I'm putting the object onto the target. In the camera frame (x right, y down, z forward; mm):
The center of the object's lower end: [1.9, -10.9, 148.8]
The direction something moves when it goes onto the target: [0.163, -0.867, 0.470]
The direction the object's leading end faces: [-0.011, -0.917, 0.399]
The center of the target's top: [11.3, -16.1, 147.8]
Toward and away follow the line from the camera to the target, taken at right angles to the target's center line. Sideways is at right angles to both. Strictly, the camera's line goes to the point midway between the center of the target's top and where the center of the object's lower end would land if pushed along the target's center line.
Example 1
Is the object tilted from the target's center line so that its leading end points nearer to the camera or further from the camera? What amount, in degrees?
Nearer, 4°

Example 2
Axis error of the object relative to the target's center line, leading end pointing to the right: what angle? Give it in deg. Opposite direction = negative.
-10

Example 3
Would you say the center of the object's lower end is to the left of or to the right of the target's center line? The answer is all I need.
Left

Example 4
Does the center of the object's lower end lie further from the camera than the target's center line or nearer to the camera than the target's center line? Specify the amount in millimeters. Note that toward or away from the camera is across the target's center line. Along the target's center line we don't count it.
Further, 3.8 mm
